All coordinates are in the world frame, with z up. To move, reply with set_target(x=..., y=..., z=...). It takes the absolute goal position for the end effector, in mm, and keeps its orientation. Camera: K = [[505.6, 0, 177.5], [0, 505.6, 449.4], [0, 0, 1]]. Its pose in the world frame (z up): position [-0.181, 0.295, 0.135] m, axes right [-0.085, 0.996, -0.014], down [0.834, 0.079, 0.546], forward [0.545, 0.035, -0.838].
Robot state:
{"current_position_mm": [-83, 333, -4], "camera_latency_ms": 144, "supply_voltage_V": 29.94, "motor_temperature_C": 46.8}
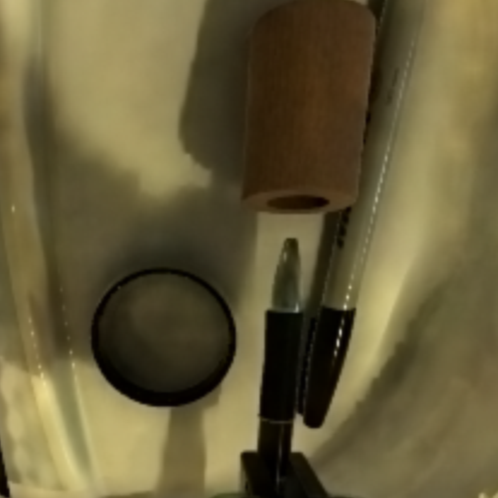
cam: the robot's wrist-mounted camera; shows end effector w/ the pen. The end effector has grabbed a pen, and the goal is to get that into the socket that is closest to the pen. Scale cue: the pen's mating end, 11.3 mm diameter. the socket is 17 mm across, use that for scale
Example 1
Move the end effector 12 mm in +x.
set_target(x=-71, y=333, z=-4)
